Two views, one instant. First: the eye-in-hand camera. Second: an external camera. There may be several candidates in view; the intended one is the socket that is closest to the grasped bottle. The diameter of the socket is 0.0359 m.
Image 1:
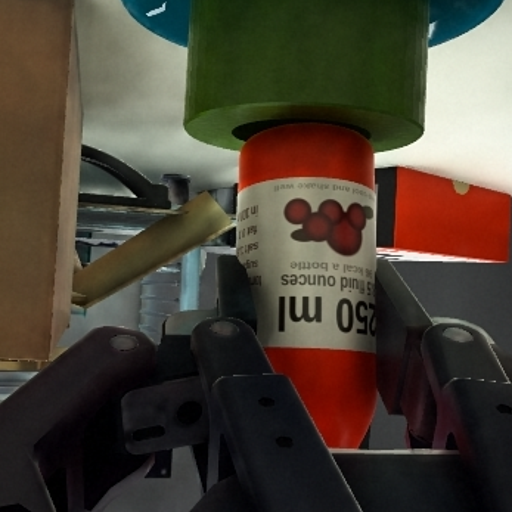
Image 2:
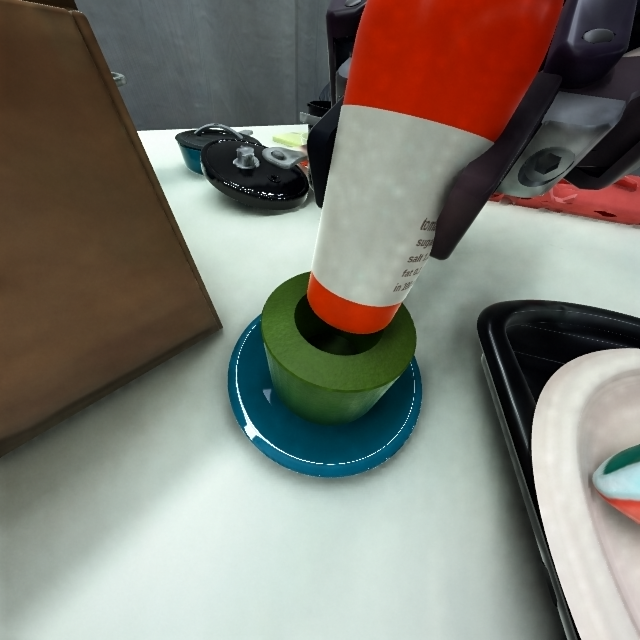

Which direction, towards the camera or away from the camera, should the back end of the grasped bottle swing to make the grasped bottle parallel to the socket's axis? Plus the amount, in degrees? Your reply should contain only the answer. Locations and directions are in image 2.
9 degrees towards
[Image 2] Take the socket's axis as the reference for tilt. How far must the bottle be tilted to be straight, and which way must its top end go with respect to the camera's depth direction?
9 degrees, top end toward the camera
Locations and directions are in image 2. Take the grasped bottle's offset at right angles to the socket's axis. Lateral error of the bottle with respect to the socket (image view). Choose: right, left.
Right
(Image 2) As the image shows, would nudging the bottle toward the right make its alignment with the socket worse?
Yes
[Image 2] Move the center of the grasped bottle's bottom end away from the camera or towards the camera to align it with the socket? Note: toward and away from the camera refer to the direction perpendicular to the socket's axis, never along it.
Towards
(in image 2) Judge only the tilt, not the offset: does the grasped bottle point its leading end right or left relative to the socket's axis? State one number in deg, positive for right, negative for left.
-4
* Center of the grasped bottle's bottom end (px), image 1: (305, 143)
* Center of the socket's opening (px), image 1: (300, 135)
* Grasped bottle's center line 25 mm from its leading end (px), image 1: (305, 239)
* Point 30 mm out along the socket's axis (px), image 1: (294, 250)
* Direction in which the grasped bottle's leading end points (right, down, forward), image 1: [0.04, -0.98, 0.20]
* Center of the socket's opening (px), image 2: (339, 315)
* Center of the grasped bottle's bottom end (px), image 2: (347, 306)
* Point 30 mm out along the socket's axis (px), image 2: (356, 247)
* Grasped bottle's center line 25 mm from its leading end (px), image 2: (370, 246)
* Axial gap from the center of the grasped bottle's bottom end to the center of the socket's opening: 2.9 mm
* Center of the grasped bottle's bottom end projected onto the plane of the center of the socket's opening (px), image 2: (346, 311)
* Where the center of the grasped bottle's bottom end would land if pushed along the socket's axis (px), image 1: (306, 132)
